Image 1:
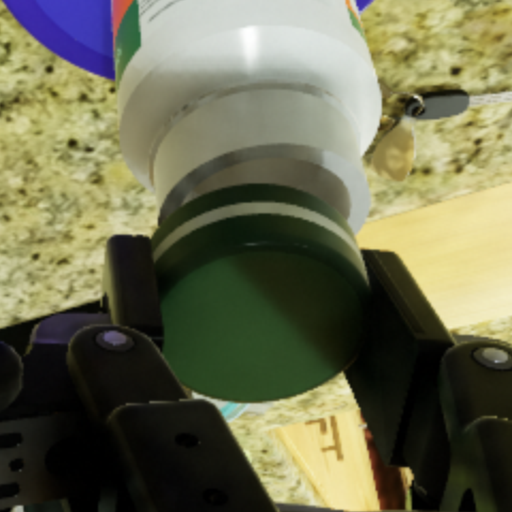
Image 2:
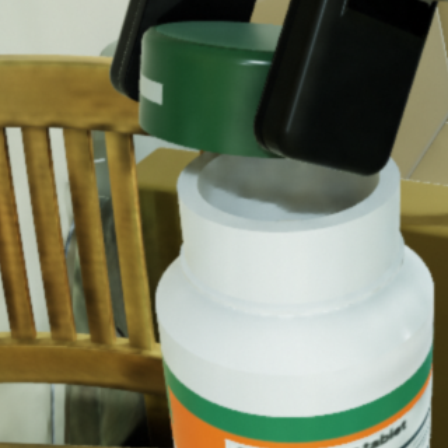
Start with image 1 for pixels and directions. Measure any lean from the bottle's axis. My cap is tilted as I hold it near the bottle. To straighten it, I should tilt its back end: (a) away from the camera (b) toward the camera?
a
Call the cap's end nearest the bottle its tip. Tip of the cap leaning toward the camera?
No
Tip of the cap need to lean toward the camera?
Yes
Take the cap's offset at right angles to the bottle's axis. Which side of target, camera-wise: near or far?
Far.
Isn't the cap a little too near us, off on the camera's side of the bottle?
No
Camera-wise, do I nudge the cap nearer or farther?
nearer
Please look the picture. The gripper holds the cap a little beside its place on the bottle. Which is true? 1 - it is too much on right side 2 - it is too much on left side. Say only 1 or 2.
2
